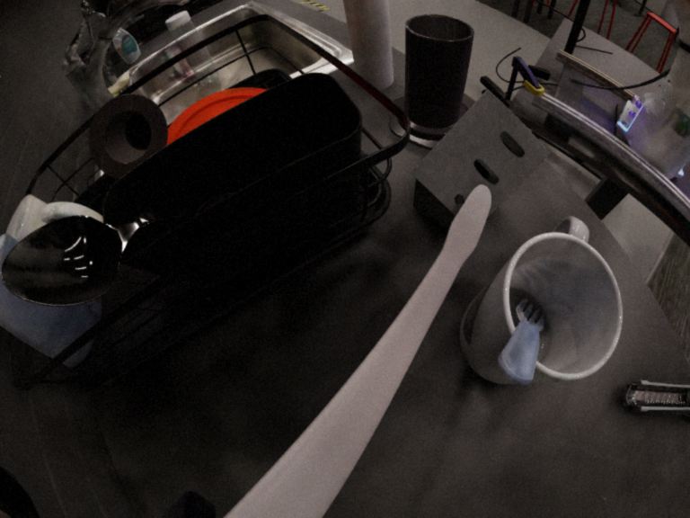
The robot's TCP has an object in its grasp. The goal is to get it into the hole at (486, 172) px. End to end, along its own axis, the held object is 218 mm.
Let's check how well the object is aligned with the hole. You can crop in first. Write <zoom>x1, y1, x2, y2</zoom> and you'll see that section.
<zoom>440, 140, 540, 240</zoom>
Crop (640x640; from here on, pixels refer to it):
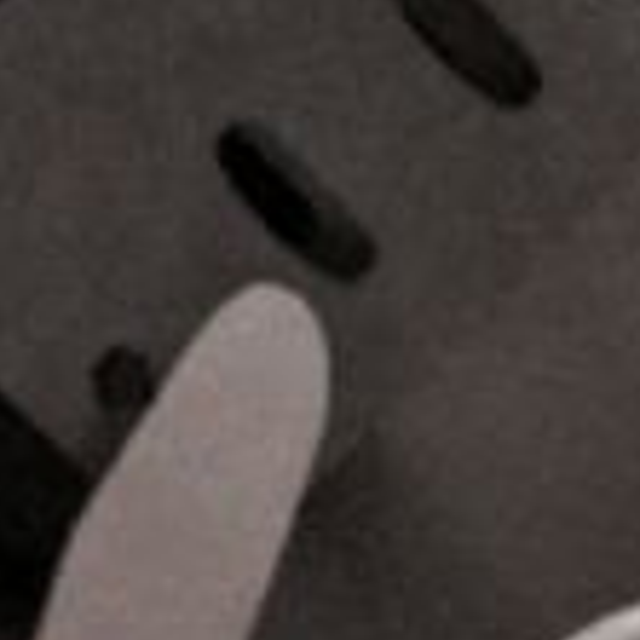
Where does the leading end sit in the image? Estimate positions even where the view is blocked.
[298, 307]
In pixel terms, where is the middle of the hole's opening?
[293, 205]
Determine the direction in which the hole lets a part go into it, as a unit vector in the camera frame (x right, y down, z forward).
[0.30, -0.34, 0.89]
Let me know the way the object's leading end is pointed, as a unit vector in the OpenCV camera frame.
[0.54, -0.51, 0.67]
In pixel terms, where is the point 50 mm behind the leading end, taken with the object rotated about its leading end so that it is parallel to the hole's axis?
[400, 398]
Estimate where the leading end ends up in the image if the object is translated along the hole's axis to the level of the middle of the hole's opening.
[286, 297]
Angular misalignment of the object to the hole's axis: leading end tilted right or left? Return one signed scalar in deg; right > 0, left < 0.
16
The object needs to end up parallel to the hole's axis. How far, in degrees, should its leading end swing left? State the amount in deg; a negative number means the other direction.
16
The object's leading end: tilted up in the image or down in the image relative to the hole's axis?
up
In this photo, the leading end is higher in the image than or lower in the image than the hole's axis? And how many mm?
lower, 9.1 mm
